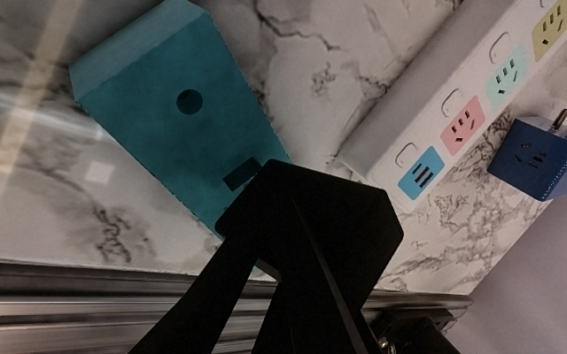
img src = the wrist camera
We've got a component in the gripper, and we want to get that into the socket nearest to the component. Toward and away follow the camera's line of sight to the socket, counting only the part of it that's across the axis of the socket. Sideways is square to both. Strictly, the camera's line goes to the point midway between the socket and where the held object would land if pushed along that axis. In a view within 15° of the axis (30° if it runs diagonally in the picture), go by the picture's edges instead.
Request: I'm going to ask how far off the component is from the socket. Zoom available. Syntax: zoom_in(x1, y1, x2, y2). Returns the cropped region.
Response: zoom_in(170, 130, 300, 260)
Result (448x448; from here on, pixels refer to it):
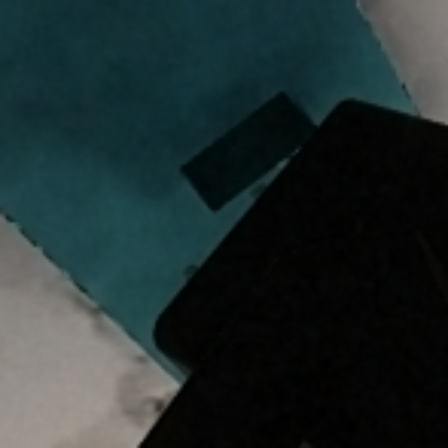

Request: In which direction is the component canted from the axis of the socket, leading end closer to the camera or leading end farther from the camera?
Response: Farther

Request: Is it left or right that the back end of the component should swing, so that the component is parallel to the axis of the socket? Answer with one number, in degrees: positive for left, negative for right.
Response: 18

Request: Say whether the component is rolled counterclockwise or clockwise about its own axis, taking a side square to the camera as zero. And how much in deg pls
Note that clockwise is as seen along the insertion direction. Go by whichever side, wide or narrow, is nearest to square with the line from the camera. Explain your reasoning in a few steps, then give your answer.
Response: Across its leading end, its midline runs from (188, 282) to (263, 193)
Square to the camera, that would run from (201, 291) to (251, 184)
So it's rolled about 19° clockwise
So: Clockwise, 19°

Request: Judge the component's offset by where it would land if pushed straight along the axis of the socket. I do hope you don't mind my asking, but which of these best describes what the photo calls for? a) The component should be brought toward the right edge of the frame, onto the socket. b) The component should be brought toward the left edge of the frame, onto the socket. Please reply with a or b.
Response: a

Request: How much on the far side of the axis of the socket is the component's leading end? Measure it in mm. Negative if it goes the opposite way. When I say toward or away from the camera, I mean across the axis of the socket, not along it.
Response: 1.6

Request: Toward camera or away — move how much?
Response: 1.6 mm toward the camera.
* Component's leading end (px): (226, 237)
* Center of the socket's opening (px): (250, 150)
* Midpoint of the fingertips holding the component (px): (428, 349)
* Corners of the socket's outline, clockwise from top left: (177, 169), (289, 85), (320, 132), (213, 213)
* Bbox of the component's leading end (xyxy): [176, 180, 274, 295]
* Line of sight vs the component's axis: 39°
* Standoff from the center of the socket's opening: 8.3 mm
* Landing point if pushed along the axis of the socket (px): (200, 200)
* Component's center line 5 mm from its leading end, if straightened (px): (243, 261)
